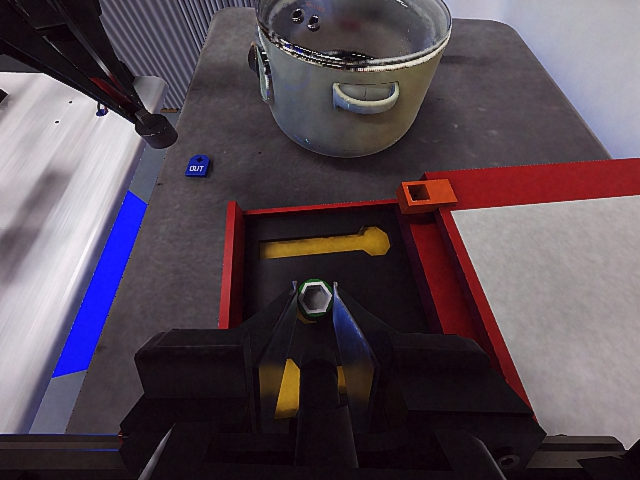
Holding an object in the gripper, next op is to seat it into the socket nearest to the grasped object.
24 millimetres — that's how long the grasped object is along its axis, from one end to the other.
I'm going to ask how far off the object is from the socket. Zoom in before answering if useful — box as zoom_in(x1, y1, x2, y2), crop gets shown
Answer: zoom_in(260, 260, 360, 360)
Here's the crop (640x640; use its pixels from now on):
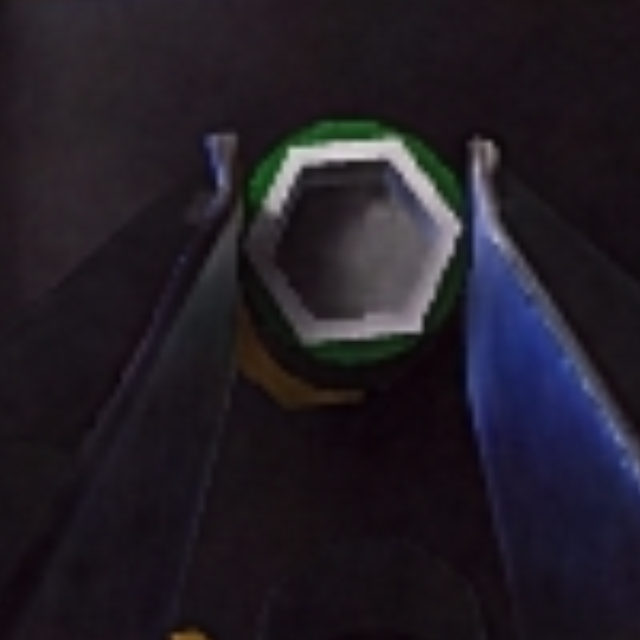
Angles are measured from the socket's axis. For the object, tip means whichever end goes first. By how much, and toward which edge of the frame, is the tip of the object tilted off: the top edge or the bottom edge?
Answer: 5° toward the bottom edge
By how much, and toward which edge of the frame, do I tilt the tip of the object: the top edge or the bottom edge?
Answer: 5° toward the top edge
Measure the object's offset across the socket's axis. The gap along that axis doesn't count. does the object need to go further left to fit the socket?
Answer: yes
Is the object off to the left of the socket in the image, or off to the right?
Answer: It's off to the right.
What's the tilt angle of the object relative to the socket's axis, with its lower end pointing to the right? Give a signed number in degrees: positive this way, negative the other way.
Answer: -1
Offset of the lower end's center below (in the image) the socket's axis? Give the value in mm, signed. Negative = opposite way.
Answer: 0
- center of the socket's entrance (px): (320, 287)
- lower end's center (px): (347, 282)
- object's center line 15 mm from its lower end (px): (350, 255)
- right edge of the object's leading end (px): (449, 283)
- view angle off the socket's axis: 5 degrees
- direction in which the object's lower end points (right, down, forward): [-0.05, 0.46, 0.89]
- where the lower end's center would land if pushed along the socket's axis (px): (346, 288)
